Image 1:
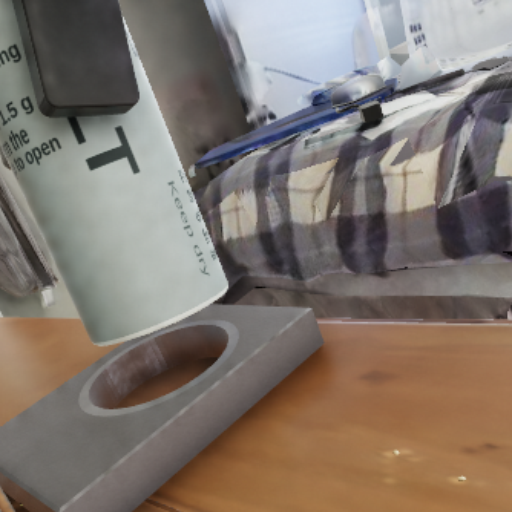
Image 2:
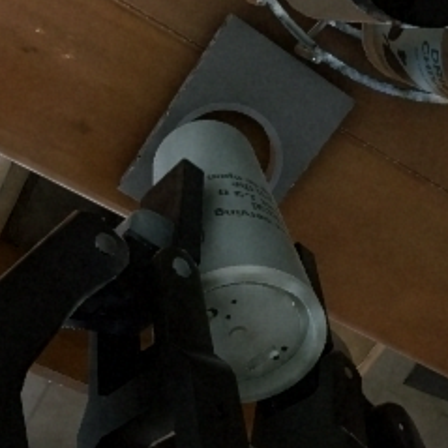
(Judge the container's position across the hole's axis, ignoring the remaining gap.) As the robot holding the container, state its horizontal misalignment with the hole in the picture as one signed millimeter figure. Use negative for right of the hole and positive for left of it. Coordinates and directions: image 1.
-6.8 mm
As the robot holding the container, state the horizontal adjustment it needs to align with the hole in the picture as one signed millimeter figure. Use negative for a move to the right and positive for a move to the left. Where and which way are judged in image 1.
+6.8 mm
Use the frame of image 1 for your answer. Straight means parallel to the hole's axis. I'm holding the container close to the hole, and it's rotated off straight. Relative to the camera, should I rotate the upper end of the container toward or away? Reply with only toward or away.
toward
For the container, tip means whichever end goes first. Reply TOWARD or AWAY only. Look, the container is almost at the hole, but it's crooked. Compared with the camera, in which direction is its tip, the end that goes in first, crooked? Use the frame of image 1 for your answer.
TOWARD
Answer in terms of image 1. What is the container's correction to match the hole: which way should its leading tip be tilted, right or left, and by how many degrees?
Right, 2 degrees
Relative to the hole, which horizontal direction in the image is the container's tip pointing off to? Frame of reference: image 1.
Left
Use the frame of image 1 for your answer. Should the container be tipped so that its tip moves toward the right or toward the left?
Its tip should move toward the right.
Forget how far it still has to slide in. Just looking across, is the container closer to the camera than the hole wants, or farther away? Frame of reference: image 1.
closer
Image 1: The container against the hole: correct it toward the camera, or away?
away
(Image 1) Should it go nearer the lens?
No
